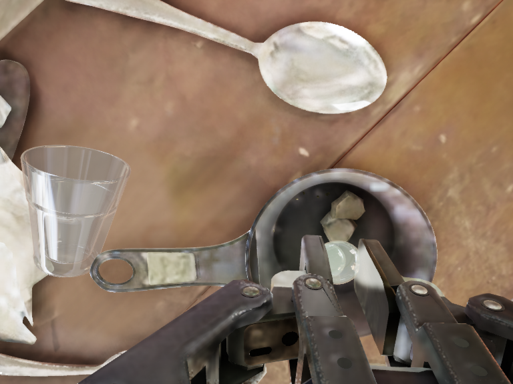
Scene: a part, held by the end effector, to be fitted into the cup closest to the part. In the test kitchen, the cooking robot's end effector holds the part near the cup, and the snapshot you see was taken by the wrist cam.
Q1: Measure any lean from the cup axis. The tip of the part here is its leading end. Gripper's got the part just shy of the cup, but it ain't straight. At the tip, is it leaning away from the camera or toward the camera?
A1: Toward
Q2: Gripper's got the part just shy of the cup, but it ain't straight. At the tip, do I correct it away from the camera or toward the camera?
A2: Away
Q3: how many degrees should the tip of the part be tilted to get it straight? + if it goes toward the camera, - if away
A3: -19°
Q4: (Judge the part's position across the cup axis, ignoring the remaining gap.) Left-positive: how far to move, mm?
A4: -1 mm
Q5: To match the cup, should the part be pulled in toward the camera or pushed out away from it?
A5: Pushed out
